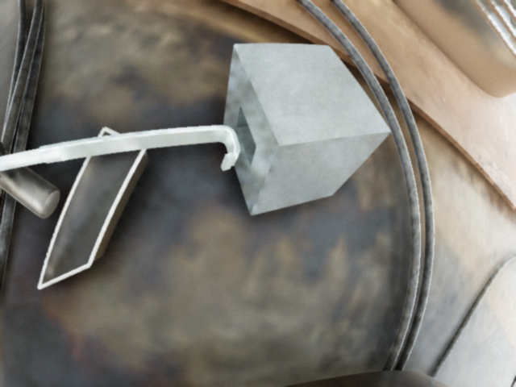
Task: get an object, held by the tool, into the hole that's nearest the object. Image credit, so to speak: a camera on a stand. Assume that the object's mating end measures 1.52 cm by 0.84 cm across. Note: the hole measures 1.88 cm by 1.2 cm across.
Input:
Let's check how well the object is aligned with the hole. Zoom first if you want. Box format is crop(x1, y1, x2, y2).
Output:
crop(110, 50, 310, 250)
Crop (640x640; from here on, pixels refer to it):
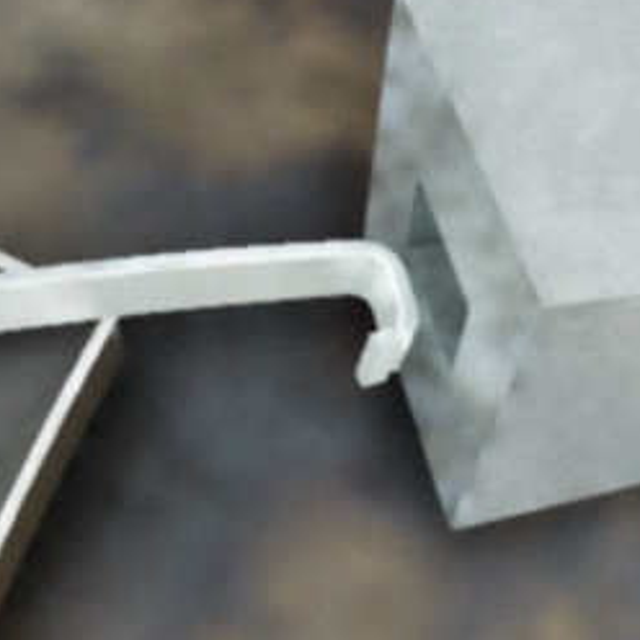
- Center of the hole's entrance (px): (434, 273)
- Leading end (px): (403, 308)
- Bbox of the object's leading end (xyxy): [382, 245, 427, 372]
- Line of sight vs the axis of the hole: 74°
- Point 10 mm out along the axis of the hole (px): (345, 287)
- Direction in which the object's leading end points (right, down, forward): [0.90, -0.14, 0.41]
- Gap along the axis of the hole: 2.7 mm
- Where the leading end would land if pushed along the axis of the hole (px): (425, 305)

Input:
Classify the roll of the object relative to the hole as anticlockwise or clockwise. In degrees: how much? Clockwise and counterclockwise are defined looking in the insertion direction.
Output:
Clockwise, 1°

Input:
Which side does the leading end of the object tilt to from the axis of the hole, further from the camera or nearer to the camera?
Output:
Further

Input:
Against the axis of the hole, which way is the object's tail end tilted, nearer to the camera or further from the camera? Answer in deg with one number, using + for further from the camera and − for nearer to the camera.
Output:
-7

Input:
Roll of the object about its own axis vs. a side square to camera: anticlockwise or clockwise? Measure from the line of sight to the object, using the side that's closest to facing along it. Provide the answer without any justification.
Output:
Anticlockwise

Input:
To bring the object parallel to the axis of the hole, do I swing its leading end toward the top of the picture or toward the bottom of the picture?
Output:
Up

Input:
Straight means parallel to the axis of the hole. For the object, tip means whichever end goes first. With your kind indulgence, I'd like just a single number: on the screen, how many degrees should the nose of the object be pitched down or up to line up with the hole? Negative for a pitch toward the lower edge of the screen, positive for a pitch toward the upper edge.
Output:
+5°

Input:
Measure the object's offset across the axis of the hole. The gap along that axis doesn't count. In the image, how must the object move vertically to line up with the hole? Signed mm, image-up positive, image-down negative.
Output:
+3.4 mm

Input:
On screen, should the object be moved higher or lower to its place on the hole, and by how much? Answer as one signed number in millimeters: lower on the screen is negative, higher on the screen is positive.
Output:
+3.4 mm

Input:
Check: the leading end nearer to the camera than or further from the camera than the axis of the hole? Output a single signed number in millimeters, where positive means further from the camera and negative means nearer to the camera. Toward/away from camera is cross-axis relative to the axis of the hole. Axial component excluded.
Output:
5.6

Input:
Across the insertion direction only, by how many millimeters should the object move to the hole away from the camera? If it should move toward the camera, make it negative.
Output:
-5.6 mm
